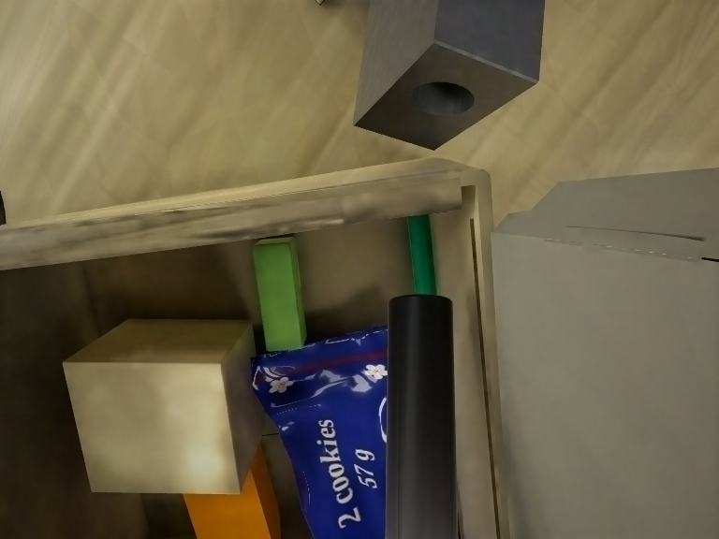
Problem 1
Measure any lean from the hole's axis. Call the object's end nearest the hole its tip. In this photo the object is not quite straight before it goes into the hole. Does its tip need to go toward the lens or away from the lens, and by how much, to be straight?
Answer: Toward the lens, 4.5°
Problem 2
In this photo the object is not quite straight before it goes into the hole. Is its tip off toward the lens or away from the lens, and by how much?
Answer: Away from the lens, 4.5°
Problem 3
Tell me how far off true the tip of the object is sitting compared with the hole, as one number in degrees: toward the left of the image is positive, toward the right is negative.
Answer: 6.5°
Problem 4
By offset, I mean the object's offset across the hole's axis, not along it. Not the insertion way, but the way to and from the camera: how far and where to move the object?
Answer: 2.0 mm farther from the camera
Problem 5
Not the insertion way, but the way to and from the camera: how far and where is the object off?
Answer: 2.0 mm too close to the camera
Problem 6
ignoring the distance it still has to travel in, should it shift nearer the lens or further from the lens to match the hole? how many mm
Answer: further from the lens, 2.0 mm
